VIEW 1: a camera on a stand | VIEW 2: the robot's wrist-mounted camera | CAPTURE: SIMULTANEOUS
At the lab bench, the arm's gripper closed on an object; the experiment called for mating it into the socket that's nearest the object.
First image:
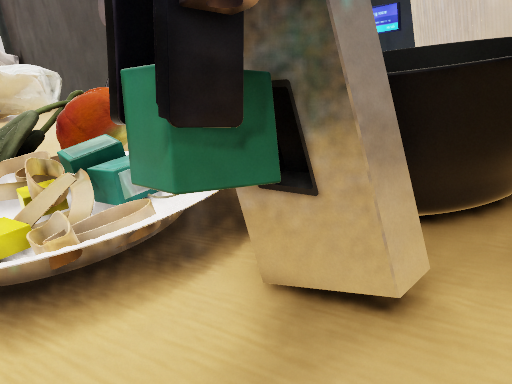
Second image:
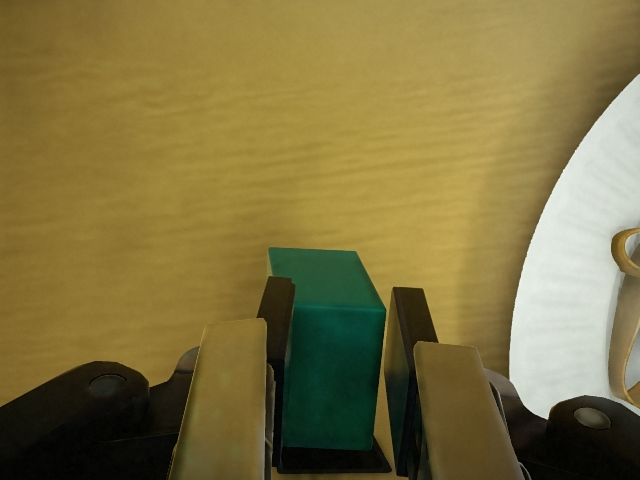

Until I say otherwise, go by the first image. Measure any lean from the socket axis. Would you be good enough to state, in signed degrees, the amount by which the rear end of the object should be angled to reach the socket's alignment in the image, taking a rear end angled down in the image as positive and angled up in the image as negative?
+14°
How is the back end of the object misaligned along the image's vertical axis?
Tilted up
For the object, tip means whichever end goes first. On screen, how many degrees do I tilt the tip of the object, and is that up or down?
14°, up
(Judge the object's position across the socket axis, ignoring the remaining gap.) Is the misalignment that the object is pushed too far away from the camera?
No
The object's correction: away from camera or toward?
Away from the camera.
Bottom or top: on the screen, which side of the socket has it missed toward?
top
